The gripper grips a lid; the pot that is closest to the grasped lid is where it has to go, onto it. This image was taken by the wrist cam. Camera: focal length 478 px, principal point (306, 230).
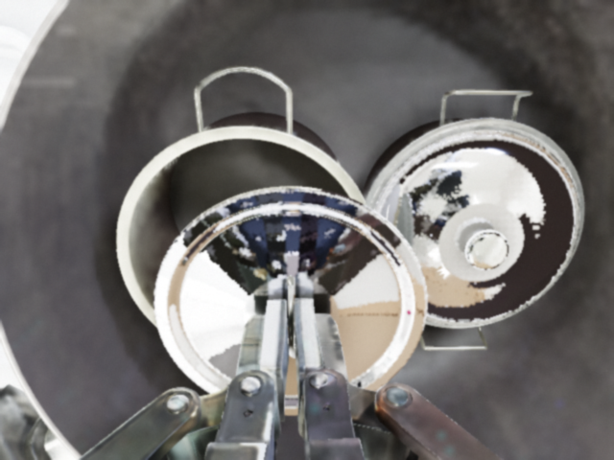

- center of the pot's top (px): (247, 256)
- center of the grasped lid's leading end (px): (291, 311)
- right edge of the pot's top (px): (374, 268)
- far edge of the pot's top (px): (238, 363)
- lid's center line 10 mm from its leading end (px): (291, 328)
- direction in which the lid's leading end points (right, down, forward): [-0.02, -0.44, 0.90]
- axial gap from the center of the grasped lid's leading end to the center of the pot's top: 11.4 mm
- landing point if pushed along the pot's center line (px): (291, 296)

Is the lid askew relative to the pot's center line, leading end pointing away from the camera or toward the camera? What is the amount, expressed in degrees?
4 deg toward

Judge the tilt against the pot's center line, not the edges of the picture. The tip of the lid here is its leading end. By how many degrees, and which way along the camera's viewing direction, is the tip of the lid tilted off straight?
4° toward the camera

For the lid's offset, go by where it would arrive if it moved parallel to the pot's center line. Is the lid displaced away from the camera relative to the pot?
Yes
